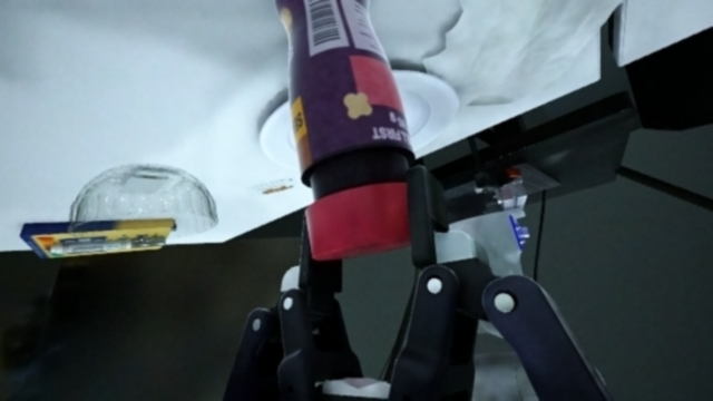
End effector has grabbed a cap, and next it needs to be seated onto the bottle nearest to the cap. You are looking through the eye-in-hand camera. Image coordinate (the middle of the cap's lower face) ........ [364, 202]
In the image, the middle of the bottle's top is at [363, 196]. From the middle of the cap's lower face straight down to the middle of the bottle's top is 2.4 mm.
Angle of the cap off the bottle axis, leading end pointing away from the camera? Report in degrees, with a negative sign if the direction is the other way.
0
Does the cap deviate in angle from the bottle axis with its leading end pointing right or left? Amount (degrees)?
Right, 1 degree
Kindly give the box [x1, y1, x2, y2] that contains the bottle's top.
[314, 179, 412, 210]
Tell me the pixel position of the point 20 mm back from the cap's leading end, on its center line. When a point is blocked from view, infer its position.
[373, 249]
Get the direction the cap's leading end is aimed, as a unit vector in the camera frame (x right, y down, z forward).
[-0.18, -0.95, 0.24]
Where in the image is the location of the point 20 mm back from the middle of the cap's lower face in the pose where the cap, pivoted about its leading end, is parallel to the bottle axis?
[373, 249]
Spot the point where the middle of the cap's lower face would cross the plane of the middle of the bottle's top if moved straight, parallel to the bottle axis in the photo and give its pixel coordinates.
[362, 197]
